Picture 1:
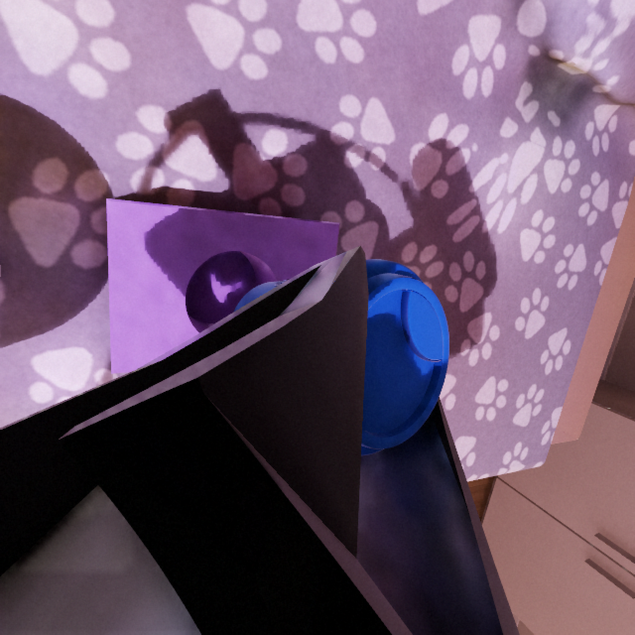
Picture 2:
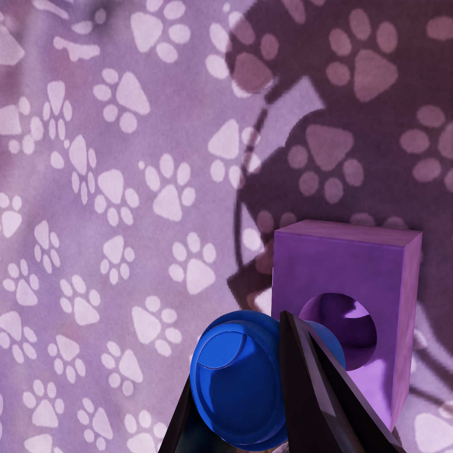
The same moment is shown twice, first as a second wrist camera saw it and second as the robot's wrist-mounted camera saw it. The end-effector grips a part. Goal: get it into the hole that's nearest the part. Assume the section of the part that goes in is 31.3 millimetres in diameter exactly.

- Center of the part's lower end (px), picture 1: (271, 330)
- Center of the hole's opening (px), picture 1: (235, 299)
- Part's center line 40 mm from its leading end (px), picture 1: (381, 359)
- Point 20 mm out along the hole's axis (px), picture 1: (253, 313)
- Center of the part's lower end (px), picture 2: (310, 359)
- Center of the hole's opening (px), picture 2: (335, 332)
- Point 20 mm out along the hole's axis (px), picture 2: (318, 349)
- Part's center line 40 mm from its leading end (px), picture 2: (243, 379)
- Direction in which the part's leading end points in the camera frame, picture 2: [0.61, 0.07, 0.79]
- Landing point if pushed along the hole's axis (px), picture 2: (339, 329)
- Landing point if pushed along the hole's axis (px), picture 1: (238, 303)
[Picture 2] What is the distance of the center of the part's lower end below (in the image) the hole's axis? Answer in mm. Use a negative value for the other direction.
-1.2
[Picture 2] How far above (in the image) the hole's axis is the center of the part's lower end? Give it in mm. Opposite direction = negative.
1.2
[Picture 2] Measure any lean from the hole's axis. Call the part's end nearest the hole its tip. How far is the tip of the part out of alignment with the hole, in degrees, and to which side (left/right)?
7.9 degrees, right
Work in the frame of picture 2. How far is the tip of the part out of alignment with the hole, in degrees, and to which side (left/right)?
7.9 degrees, right
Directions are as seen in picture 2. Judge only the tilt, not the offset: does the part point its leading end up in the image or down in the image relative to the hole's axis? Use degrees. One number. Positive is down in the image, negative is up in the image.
11.6
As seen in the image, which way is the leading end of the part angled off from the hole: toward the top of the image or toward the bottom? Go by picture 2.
bottom
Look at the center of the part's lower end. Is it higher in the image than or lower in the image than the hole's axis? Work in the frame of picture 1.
Lower
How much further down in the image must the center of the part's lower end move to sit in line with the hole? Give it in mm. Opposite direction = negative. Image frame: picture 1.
-1.7
